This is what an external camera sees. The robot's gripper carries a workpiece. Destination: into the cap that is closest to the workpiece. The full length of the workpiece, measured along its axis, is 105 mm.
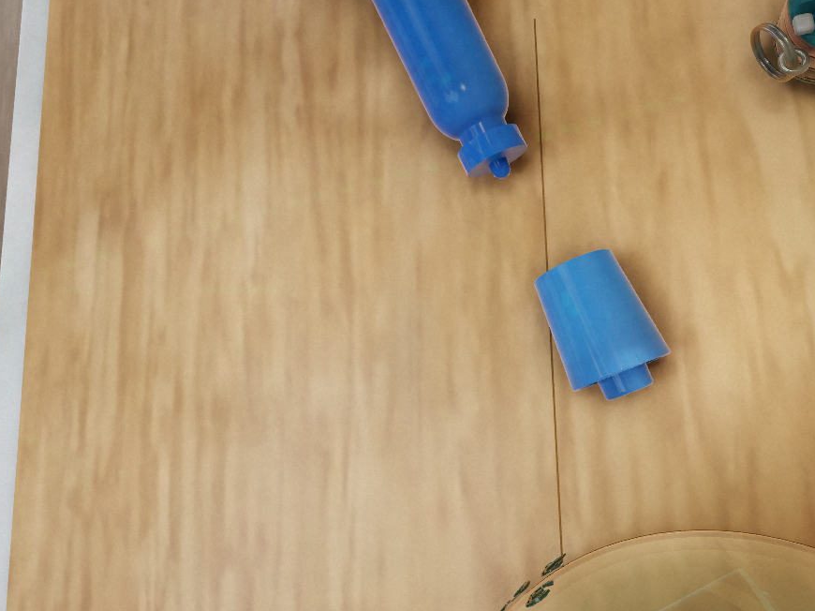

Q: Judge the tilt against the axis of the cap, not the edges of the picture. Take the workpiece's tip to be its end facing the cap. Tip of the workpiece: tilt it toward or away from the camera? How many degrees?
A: Toward, 7°
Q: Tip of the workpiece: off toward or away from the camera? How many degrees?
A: Away, 7°
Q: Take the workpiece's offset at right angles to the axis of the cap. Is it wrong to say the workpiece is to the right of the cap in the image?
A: Yes
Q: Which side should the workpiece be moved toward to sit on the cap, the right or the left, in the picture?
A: right
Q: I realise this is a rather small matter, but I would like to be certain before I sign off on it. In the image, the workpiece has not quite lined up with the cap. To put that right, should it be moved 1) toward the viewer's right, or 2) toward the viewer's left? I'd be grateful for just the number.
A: 1
